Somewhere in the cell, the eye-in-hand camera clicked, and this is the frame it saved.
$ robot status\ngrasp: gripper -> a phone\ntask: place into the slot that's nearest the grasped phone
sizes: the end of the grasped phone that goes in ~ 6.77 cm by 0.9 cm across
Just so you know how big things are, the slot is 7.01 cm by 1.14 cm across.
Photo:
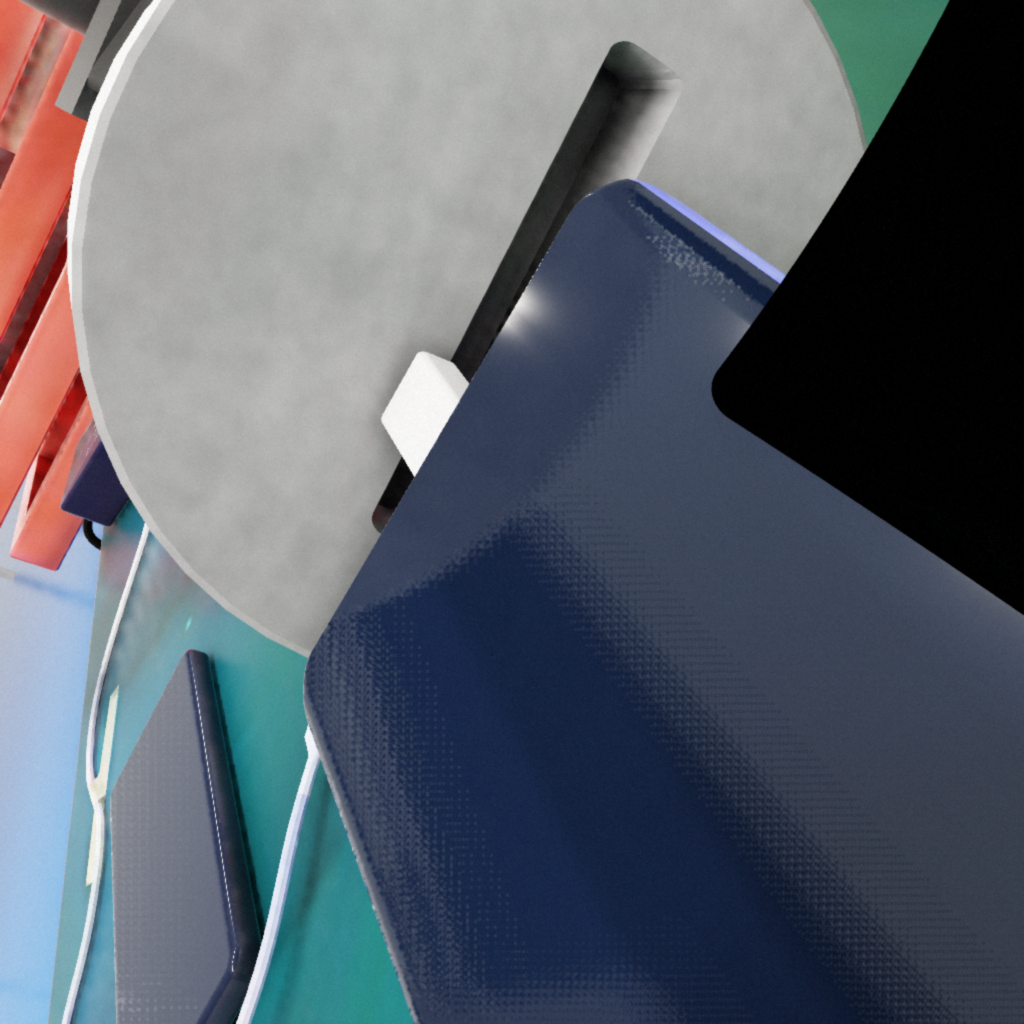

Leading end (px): (416,390)
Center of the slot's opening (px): (524,307)
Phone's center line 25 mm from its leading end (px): (486,494)
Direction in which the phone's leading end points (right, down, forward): [-0.37, -0.54, 0.75]
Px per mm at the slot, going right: 7.2
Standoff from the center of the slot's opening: 1.5 mm
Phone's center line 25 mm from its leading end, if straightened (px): (481,444)
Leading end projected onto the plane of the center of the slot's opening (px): (413,387)
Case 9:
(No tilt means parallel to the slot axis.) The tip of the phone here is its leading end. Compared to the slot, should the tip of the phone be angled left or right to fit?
Right.
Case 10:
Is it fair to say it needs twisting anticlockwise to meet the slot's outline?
No
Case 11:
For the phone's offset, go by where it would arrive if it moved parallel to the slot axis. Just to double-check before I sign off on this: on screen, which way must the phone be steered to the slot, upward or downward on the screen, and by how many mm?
Upward, 9.3 mm
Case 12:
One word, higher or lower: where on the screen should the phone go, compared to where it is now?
higher
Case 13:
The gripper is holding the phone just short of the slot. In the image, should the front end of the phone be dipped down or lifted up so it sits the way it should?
down
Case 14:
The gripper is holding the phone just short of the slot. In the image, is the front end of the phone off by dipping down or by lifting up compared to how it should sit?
up
